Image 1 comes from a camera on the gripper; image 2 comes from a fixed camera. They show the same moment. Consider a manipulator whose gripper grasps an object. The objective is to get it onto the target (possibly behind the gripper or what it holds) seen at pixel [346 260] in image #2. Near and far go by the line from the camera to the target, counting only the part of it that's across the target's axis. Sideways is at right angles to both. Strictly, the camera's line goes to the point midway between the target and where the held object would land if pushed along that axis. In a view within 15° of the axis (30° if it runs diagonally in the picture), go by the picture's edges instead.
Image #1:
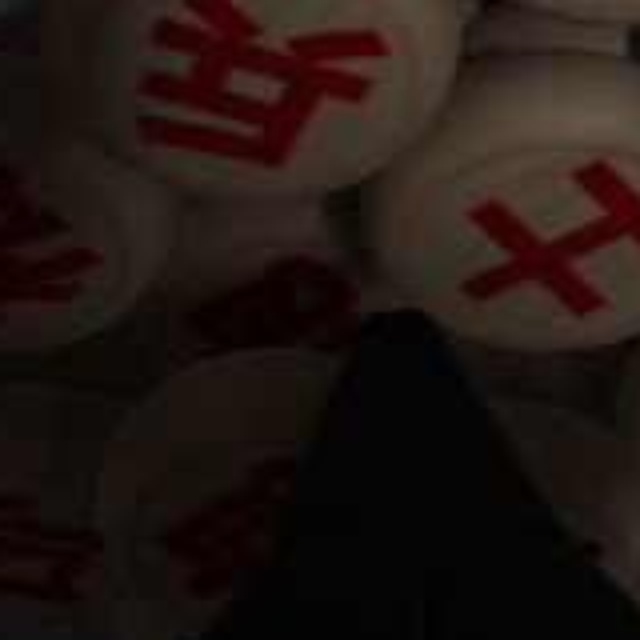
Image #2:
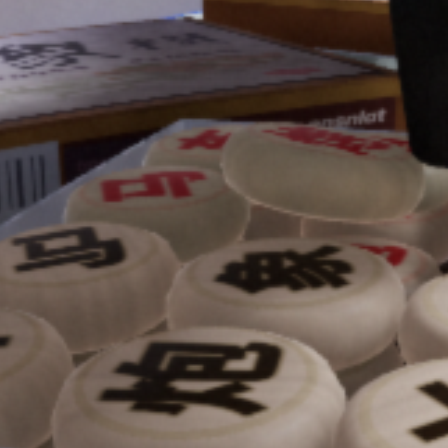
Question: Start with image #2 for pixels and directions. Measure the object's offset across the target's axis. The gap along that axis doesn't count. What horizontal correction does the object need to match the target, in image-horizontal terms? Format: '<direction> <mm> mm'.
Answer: right 3.7 mm
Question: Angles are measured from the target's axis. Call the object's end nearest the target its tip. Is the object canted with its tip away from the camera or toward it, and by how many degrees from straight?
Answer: Tip toward the camera, 5°
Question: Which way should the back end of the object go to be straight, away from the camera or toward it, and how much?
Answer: Toward the camera, 5 degrees.
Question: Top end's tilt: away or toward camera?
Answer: away
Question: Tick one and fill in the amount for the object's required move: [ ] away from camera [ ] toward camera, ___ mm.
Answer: Away from camera, 1.9 mm
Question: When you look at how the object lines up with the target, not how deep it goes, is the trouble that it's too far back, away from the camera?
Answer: No
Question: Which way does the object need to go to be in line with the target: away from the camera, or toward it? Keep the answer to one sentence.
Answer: It needs to go away from the camera.
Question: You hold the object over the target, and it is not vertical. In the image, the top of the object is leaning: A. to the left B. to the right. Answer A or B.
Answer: B
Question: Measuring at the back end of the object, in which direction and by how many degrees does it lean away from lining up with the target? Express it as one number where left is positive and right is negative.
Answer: -9°
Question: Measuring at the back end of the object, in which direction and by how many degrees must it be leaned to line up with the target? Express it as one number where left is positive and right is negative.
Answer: +9°
